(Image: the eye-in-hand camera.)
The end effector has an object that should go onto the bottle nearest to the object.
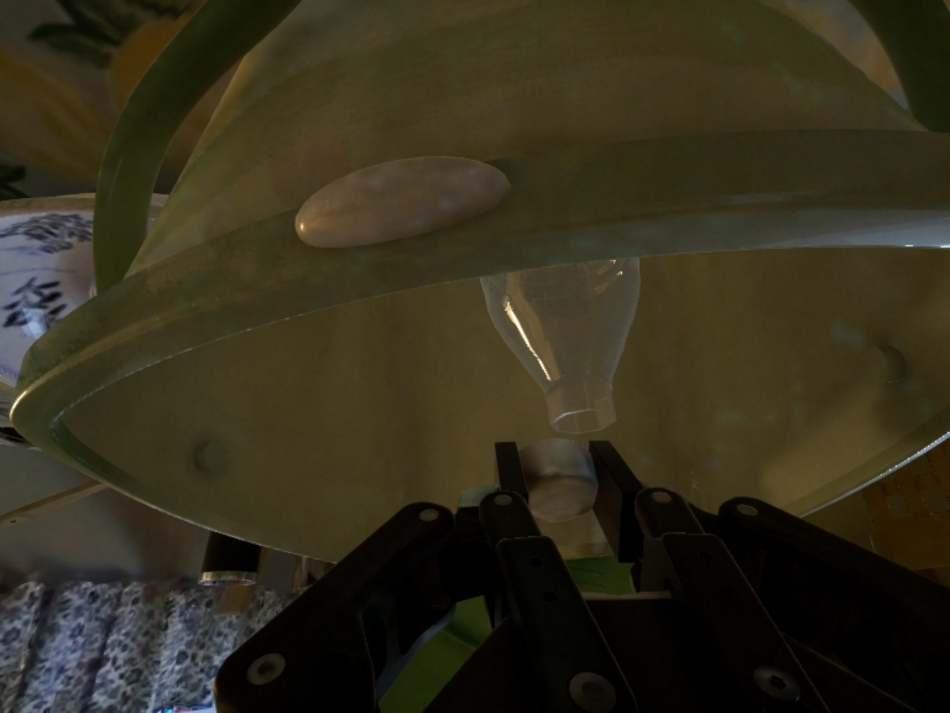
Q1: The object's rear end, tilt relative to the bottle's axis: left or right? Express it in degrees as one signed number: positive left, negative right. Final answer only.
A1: -3

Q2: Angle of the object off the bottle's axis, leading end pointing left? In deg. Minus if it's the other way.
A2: +3

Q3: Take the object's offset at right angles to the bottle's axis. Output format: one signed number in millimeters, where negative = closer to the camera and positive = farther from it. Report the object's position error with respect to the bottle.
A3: 4.2

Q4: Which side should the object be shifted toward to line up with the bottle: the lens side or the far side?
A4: the lens side

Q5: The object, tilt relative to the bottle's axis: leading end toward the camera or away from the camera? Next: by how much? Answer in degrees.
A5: away, 21 degrees

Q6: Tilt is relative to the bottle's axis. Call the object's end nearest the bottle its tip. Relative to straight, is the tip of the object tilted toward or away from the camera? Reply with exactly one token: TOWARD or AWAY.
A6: AWAY
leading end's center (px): (551, 463)
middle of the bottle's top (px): (583, 422)
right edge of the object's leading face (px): (592, 457)
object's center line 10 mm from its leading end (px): (555, 488)
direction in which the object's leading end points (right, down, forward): [-0.02, -0.64, 0.77]
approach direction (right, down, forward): [-0.05, -0.87, 0.49]
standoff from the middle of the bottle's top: 12.1 mm
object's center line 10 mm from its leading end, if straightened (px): (554, 493)
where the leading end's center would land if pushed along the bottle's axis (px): (547, 430)
